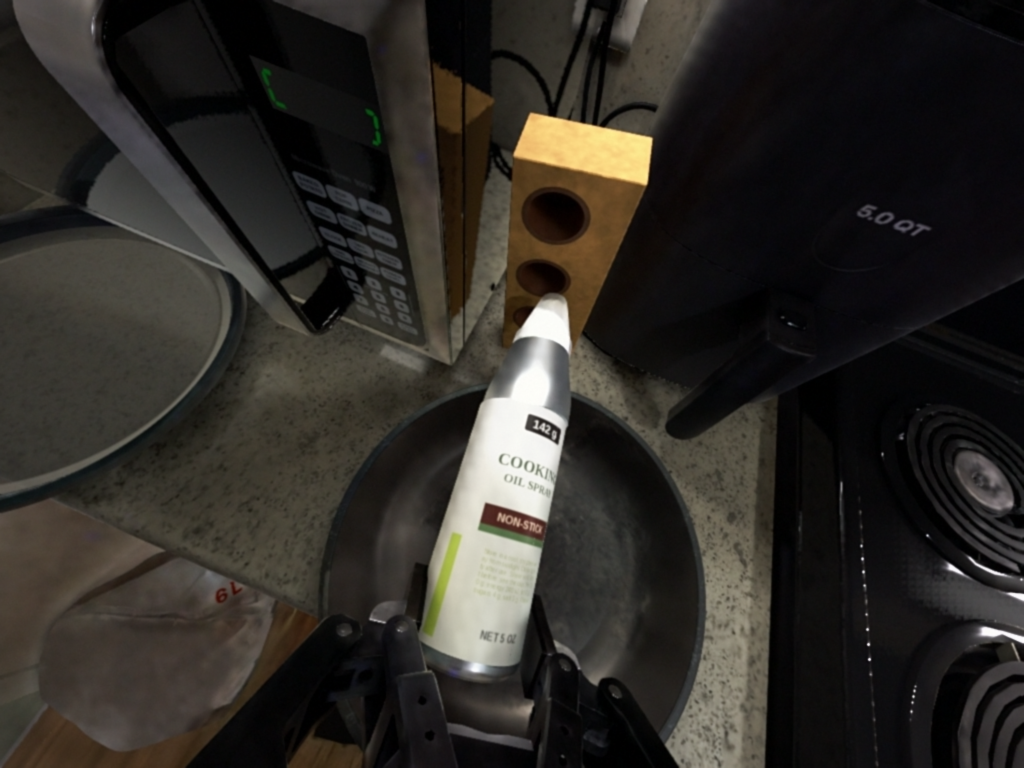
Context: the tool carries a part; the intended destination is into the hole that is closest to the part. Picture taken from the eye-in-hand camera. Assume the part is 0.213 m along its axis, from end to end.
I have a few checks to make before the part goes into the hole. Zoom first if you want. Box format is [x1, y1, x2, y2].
[420, 190, 740, 510]
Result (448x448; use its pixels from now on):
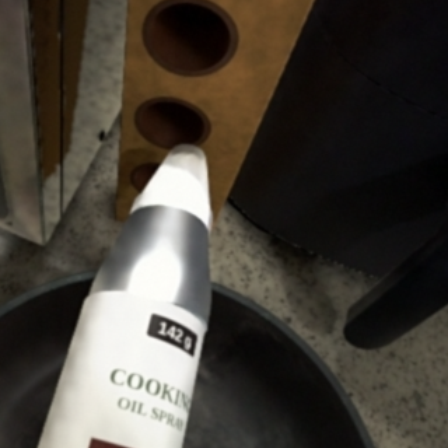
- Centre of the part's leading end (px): (188, 153)
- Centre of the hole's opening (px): (171, 125)
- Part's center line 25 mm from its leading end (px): (178, 192)
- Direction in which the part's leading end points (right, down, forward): [0.25, -0.87, 0.42]
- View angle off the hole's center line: 47°
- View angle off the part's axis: 50°
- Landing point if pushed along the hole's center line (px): (197, 119)
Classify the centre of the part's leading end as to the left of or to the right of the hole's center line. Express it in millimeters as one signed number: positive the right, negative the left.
13
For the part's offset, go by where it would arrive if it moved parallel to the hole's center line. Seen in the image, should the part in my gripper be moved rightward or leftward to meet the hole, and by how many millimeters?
Leftward, 13 mm
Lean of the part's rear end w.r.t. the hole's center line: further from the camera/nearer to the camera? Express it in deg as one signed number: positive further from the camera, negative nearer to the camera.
0
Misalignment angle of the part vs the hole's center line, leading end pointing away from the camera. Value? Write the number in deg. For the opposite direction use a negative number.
0
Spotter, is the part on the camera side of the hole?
Yes
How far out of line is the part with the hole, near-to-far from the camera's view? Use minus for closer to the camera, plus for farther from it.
-9 mm
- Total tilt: 1°
